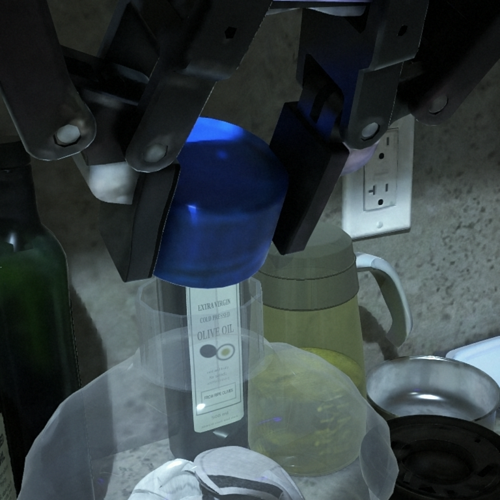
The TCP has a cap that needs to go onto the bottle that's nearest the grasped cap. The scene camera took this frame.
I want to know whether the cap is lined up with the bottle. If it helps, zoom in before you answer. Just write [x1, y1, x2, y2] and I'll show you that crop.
[70, 130, 330, 390]
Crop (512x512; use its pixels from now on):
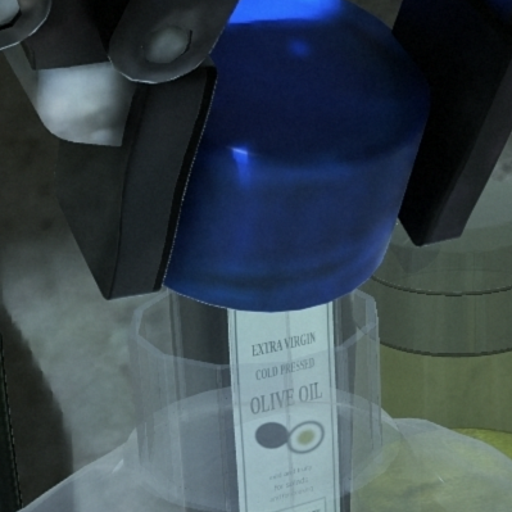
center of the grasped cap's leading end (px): (242, 210)
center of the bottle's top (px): (254, 316)
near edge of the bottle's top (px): (257, 369)
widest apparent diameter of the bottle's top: 250 px
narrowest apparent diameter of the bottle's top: 96 px
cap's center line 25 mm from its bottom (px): (275, 66)
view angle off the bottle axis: 68°
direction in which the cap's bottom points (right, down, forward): [-0.22, 0.73, 0.64]
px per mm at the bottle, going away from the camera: 2.7
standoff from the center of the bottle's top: 16 mm
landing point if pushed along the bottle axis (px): (249, 315)
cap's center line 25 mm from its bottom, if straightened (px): (231, 34)
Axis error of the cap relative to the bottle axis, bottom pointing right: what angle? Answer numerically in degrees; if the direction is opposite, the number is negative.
-12
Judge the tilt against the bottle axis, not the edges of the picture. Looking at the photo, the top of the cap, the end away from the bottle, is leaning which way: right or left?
right
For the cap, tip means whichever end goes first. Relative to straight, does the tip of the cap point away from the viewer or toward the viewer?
away
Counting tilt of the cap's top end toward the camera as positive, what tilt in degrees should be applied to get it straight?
-23°
